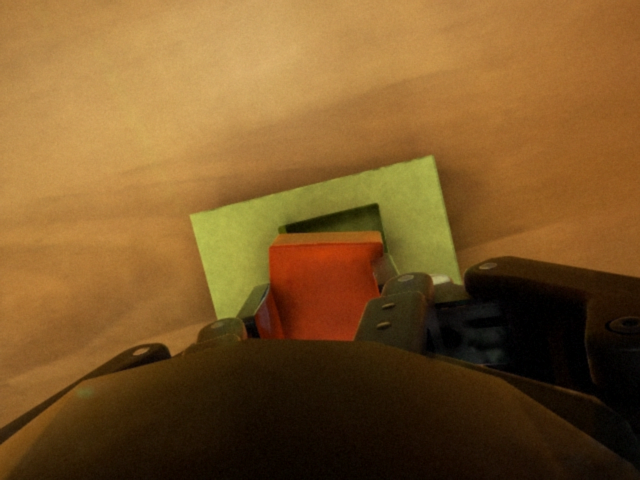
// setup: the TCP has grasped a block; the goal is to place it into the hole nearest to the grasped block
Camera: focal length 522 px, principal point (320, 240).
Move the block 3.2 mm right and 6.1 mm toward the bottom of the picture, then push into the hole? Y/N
No. That move goes the wrong way. Roll the block 12° counterclockwise, as seen from its back end. Move the block 3.2 mm right and 6.1 mm toward the top of the picture. Then push it straight in.
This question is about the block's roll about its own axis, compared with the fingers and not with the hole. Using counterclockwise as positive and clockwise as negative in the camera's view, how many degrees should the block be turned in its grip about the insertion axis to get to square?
+13°
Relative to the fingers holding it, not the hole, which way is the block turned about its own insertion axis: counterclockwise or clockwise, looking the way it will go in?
Clockwise
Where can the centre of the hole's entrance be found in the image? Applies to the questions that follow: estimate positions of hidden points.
(338, 264)
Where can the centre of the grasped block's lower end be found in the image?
(330, 281)
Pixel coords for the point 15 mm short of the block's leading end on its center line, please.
(328, 291)
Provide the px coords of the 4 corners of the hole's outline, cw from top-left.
(276, 226), (377, 202), (401, 301), (301, 323)
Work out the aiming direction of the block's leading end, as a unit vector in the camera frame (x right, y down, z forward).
[0.05, -0.15, 0.99]
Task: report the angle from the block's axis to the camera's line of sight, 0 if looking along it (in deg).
13
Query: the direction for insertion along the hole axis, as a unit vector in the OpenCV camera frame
[0.08, -0.12, 0.99]
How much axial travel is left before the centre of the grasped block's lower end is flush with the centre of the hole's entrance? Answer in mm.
Unclear when looking along the axis: about 0 to 7 mm. A side view would help.
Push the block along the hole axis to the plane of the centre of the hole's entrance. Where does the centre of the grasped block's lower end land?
(330, 280)
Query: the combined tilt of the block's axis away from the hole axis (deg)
3
